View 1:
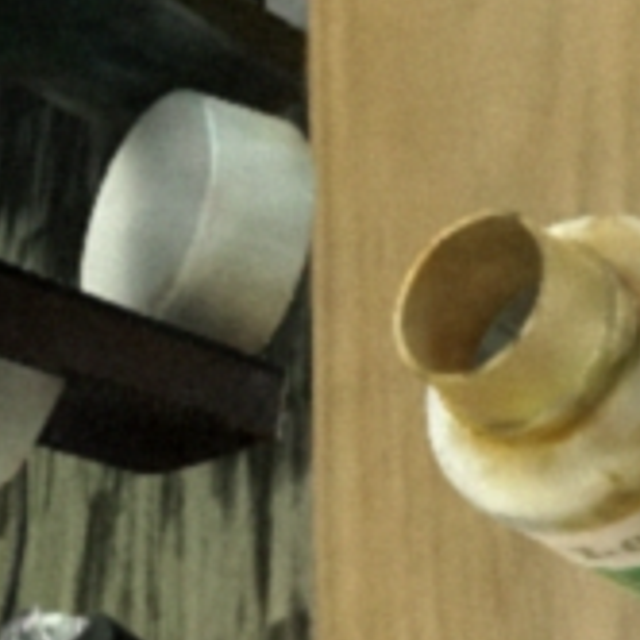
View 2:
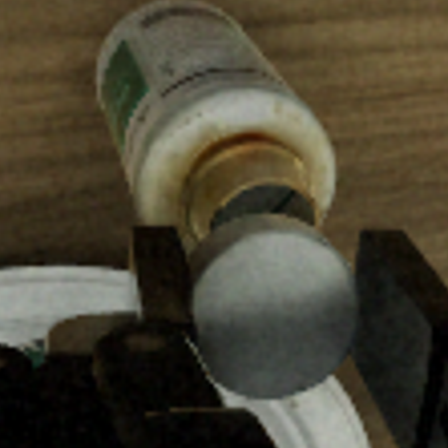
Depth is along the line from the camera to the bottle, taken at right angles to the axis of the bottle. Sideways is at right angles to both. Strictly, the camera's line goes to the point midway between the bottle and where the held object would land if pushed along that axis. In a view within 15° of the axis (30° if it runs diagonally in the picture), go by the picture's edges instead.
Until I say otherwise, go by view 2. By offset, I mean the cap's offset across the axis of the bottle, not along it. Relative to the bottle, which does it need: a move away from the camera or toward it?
away
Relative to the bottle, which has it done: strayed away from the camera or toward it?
toward
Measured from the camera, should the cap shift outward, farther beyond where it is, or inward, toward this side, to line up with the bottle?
Outward
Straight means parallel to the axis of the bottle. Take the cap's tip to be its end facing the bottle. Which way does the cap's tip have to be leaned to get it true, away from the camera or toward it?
Toward
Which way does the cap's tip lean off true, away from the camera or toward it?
Away
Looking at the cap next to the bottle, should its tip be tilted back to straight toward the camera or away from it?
Its tip should be tilted back toward the camera.
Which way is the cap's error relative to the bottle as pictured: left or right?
Left
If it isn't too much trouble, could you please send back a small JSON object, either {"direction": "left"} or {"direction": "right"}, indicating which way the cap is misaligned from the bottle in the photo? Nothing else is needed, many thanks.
{"direction": "left"}
